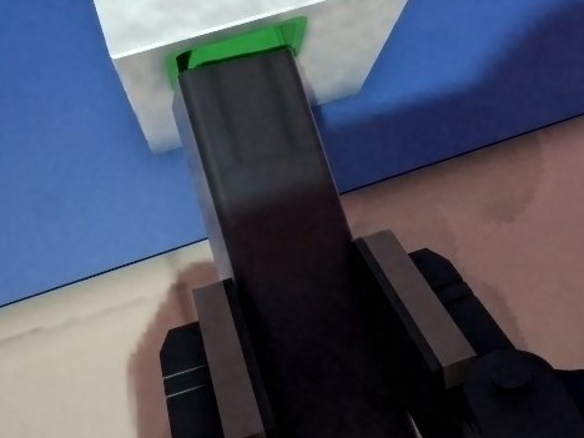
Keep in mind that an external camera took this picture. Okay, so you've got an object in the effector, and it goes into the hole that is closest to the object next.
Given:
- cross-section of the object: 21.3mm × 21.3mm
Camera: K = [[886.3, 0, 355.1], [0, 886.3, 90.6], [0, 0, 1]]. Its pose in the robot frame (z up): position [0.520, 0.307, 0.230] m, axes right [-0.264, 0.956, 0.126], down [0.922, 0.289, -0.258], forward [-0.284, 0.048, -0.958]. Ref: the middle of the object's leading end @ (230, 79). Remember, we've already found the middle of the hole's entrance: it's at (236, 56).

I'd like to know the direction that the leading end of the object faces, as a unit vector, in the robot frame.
[-0.83, -0.55, -0.05]
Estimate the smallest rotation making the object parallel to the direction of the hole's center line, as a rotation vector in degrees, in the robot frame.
[-2, 3, 1]
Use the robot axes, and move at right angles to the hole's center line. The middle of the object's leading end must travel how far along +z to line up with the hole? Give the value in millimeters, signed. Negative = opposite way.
+0.2
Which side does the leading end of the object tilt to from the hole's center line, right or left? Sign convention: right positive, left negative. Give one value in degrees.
+1
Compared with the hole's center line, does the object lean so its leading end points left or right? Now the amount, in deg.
1° right
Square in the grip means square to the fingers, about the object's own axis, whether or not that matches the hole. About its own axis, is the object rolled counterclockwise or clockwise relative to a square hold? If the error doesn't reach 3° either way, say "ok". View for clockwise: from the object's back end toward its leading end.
clockwise
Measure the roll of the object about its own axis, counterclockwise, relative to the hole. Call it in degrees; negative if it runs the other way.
-8
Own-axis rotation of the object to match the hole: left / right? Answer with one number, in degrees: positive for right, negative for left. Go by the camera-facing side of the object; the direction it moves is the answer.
-8
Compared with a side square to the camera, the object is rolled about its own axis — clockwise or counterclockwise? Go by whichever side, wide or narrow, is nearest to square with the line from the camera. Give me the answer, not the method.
clockwise
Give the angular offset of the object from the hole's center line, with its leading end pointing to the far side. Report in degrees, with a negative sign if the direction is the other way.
+3
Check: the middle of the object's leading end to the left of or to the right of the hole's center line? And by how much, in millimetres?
2.5 mm left
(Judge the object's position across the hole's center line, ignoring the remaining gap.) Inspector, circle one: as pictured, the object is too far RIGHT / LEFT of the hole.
Left
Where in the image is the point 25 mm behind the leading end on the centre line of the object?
(268, 206)
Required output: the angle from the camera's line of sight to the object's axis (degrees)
72
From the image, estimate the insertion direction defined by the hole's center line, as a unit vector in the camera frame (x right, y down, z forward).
[-0.33, -0.92, 0.21]
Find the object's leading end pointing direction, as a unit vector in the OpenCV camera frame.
[-0.31, -0.91, 0.26]
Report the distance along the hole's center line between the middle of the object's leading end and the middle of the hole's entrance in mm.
3.9 mm
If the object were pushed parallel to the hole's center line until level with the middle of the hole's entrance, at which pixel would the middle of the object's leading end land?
(223, 60)
